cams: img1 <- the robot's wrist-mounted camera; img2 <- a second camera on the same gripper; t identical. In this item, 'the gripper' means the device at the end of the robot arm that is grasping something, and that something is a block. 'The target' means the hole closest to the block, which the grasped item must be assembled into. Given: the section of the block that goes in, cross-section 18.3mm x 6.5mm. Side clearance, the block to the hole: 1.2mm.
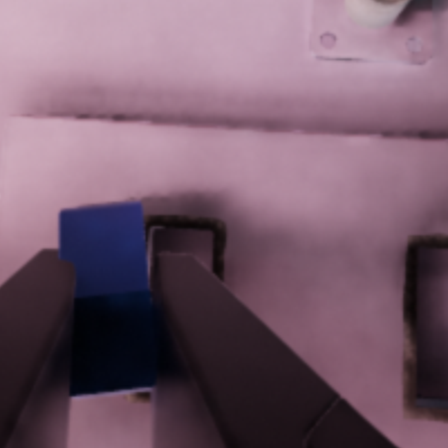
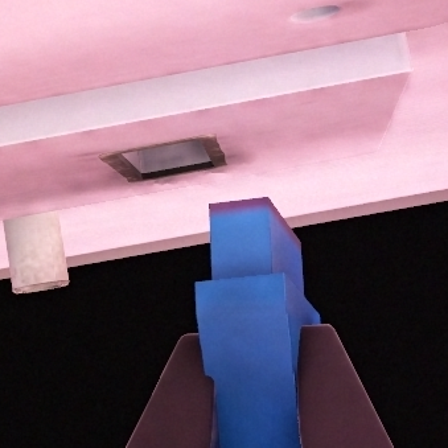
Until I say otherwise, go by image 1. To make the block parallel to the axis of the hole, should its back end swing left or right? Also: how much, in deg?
6° left
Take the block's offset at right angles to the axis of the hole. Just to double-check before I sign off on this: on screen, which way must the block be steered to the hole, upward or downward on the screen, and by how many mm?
Downward, 4.4 mm
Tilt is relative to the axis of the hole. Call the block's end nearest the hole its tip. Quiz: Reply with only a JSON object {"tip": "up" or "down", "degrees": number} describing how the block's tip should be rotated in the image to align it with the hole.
{"tip": "down", "degrees": 13}
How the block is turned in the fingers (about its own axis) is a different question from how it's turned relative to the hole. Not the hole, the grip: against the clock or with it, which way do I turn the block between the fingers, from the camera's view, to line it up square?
with
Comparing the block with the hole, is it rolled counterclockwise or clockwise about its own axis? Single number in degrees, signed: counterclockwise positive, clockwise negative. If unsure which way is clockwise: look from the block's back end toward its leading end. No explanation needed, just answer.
9
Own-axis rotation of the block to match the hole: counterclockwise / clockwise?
clockwise
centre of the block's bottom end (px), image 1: (109, 275)
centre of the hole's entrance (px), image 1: (176, 307)
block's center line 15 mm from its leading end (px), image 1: (109, 309)
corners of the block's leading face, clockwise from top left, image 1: (76, 205), (128, 200), (142, 344), (91, 350)
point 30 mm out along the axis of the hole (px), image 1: (165, 325)
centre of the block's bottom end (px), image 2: (257, 224)
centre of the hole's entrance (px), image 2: (168, 160)
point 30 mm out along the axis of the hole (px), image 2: (215, 433)
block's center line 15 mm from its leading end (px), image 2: (264, 356)
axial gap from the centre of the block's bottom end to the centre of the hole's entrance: 8.3 mm
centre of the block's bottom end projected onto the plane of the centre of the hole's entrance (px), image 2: (244, 152)
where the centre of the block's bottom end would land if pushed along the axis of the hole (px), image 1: (116, 273)
